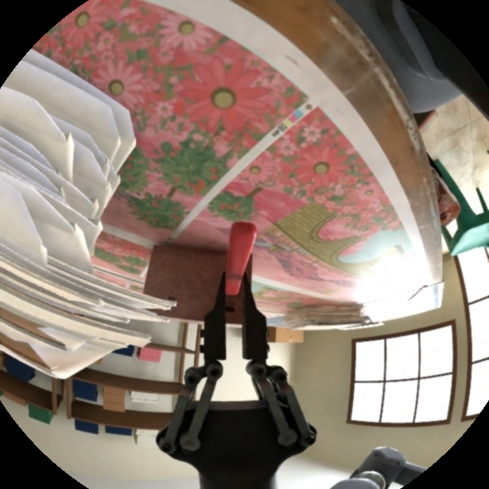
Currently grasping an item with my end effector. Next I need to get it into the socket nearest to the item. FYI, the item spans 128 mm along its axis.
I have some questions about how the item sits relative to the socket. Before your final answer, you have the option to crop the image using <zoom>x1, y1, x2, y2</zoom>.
<zoom>160, 240, 260, 340</zoom>
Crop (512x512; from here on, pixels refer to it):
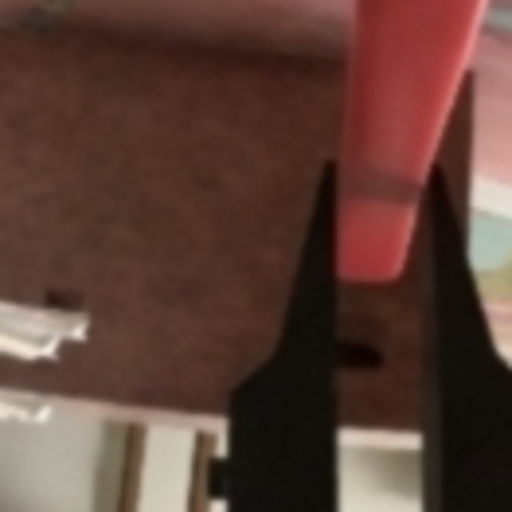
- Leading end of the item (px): (360, 273)
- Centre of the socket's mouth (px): (344, 339)
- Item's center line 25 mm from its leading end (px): (367, 242)
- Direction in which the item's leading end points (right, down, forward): [-0.11, 0.44, 0.89]
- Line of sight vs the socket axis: 9 degrees
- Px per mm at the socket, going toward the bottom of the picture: 4.9
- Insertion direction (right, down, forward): [-0.10, 0.45, 0.89]

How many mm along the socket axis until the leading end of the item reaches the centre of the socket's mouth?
Can't tell exactly from nearly end-on: probably 0 to 16 mm. A side view would help.
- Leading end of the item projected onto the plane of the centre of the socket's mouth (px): (359, 284)

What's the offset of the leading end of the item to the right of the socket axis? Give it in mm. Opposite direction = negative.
2.7

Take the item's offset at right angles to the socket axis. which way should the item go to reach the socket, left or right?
left

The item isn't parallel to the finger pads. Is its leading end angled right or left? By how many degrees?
1 degree right

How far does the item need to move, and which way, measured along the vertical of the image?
11.6 mm toward the bottom

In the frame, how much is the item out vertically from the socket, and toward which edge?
11.6 mm, toward the top edge

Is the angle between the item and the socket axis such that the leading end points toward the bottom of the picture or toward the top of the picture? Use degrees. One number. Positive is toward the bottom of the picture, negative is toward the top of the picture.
0

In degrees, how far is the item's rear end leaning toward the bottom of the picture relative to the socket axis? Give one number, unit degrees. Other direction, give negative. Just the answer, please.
0
